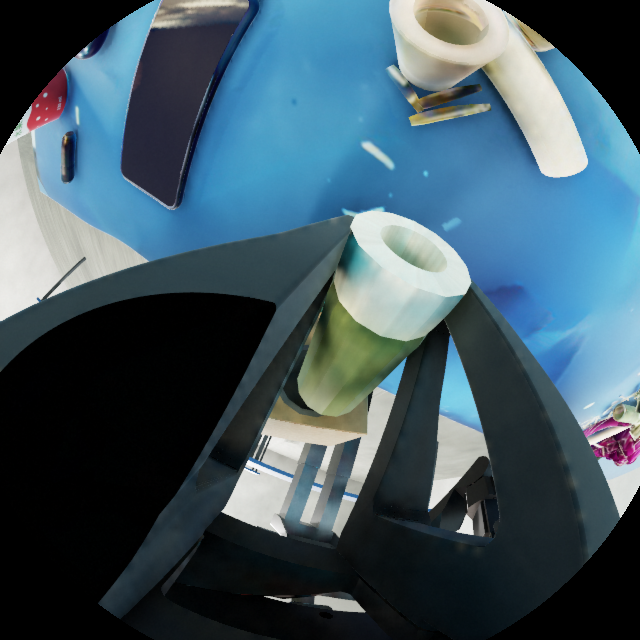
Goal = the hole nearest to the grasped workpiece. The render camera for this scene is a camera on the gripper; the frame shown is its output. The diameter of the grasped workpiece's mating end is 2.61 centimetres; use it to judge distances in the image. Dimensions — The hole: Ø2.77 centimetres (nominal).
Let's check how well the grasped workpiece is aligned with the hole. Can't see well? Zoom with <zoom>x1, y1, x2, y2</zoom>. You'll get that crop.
<zoom>240, 220, 560, 540</zoom>
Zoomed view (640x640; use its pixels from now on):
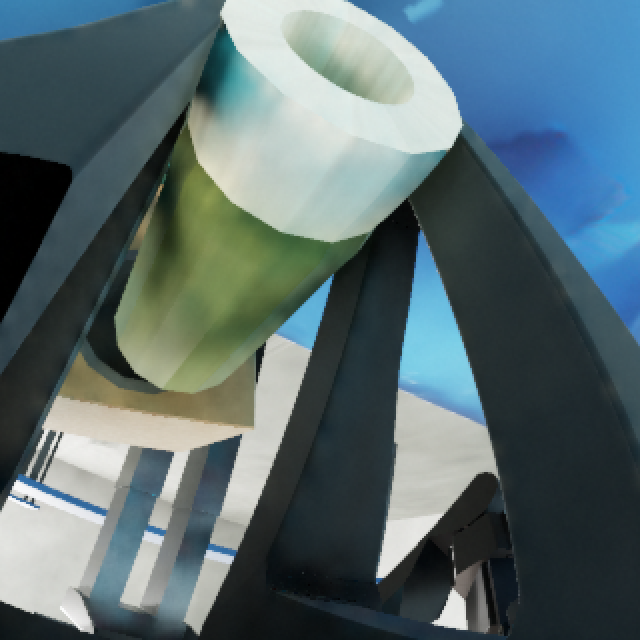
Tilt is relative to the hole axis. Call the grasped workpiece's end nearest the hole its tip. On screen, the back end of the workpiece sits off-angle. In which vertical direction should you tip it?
Down
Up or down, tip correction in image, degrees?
Up 3°
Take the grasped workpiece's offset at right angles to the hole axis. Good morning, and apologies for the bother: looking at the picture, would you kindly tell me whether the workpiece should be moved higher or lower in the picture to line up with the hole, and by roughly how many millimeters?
Higher, by 4.8 mm
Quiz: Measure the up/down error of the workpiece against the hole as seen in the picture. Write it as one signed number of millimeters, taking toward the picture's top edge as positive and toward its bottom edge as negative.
-4.8 mm
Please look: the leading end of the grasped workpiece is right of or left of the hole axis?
right
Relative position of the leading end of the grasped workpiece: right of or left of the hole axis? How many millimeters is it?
right, 4.7 mm
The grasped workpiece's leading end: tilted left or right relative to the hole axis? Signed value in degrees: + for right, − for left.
7
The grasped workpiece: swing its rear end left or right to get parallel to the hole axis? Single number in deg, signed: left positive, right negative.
-7
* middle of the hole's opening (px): (144, 318)
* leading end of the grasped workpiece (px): (181, 329)
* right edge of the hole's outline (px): (205, 326)
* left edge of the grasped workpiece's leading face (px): (114, 323)
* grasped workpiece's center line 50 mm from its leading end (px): (293, 148)
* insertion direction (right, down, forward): [-0.35, 0.55, 0.76]
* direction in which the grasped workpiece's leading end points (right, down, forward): [-0.23, 0.61, 0.76]
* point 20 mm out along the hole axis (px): (181, 277)
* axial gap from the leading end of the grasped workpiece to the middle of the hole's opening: 8.3 mm
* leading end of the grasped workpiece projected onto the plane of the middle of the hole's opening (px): (165, 342)
